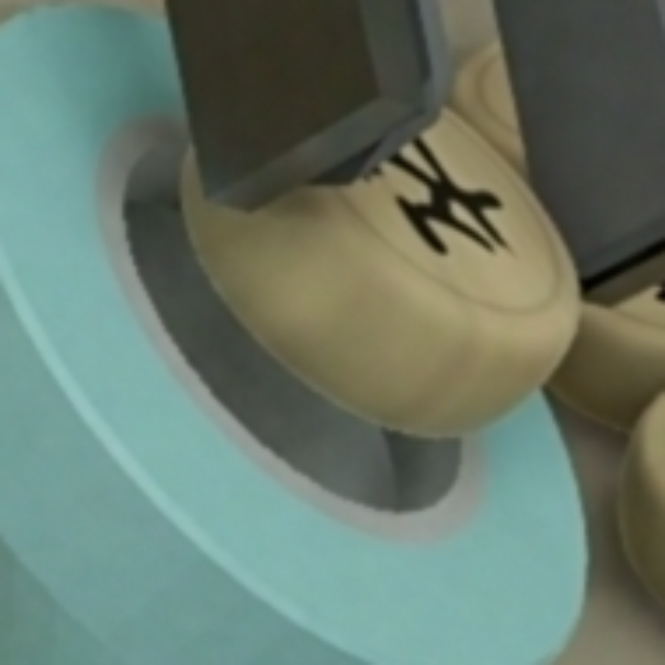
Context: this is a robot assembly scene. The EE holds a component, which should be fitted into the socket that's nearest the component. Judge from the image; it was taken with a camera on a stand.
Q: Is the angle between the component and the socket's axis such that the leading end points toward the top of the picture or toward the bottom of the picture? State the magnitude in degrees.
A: down, 6°
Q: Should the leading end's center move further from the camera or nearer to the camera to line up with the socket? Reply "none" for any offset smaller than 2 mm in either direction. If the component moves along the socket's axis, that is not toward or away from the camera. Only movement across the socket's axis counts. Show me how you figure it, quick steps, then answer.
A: Leading end at (330, 296), socket at (297, 321)
Gap along the axis ≈ 1.5 mm
Pushed straight in, it lands at (316, 309)
Its miss has a component of 22.1 px further from the camera
Scale that way ≈ 6.7 px/mm
Offset = 22.1 / 6.7 = 3.3 mm
Answer: nearer
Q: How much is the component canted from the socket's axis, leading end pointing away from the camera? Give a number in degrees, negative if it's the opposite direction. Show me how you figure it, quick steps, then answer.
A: Leading end at (330, 296)
10 mm back along its center line: (422, 196)
If it were straight, that would be at (432, 206)
The difference has a component of 0.8 px nearer to the camera
At about 5.99 px/mm, that's 0.8 / 5.99 = 0.1 mm
Its tail end leans asin(0.1 / 10) = 1° that way, so its leading end points further from the camera
Answer: 1
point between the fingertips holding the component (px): (503, 199)
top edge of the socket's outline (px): (148, 149)
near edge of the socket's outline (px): (213, 395)
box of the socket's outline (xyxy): [123, 142, 461, 513]
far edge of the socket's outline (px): (370, 257)
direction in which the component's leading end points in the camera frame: [-0.63, 0.70, 0.32]
